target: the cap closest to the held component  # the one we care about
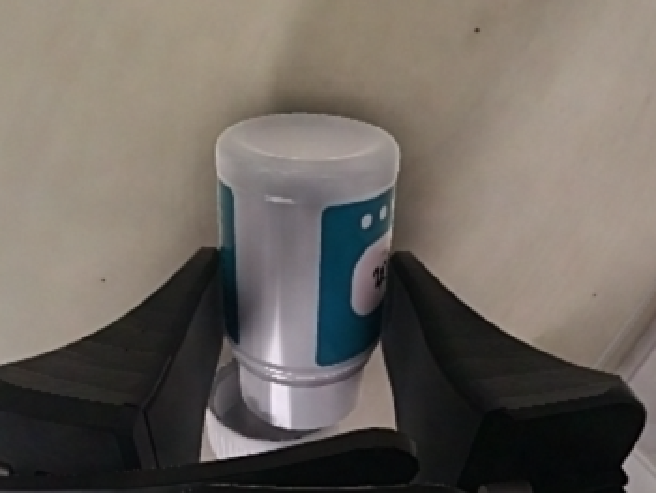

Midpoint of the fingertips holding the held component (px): (303, 282)
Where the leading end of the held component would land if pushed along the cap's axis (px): (301, 392)
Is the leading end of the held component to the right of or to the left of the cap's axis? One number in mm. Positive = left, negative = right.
-7.1
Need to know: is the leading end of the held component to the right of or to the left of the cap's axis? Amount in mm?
Right, 7.1 mm
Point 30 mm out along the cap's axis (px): (273, 301)
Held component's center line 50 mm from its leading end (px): (305, 216)
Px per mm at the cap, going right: 3.9
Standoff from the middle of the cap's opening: 2.4 mm
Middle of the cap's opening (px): (273, 392)
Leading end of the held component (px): (301, 386)
